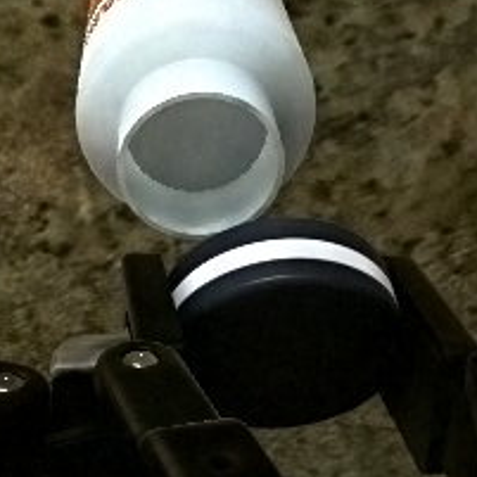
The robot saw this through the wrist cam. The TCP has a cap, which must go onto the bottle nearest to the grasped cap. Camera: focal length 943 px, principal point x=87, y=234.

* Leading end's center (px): x=272, y=298
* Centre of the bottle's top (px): x=200, y=169
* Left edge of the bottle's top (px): x=118, y=183
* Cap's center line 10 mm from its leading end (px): x=281, y=342
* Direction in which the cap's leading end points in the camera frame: [0.00, -0.69, 0.72]
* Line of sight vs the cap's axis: 49°
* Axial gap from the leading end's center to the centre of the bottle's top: 22.8 mm
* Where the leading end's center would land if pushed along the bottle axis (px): x=259, y=230
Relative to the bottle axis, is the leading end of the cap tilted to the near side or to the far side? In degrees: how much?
12° to the near side
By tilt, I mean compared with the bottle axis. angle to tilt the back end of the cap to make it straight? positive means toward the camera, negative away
+12°
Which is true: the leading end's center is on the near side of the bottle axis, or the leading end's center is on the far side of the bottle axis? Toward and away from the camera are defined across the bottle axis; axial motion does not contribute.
Far side
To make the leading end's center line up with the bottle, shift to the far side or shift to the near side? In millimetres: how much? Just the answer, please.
15.6 mm to the near side
